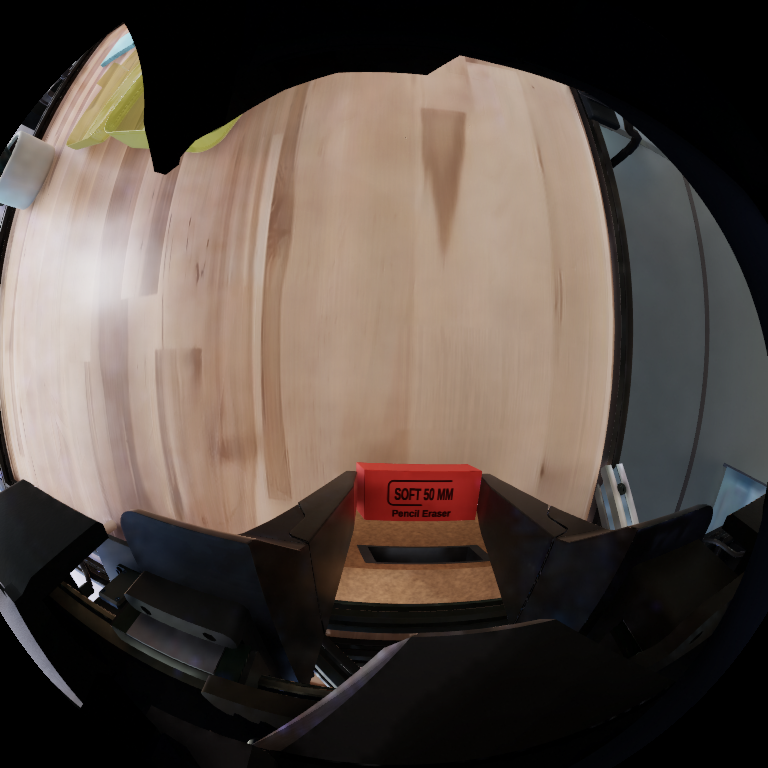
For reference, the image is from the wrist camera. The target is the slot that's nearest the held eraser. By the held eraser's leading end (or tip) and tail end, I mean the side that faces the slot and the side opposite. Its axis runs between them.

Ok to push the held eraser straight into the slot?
Not yet. Move the held eraser 5.2 mm right and 4.1 mm farther from the camera. Then push it straight in.
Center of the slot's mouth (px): (424, 555)
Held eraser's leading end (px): (415, 516)
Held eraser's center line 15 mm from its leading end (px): (417, 480)
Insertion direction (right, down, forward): [-0.03, 0.99, 0.11]
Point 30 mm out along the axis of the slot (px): (431, 491)
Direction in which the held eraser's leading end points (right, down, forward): [-0.03, 0.99, 0.13]
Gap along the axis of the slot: 21.1 mm
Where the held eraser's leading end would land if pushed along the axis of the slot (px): (411, 560)
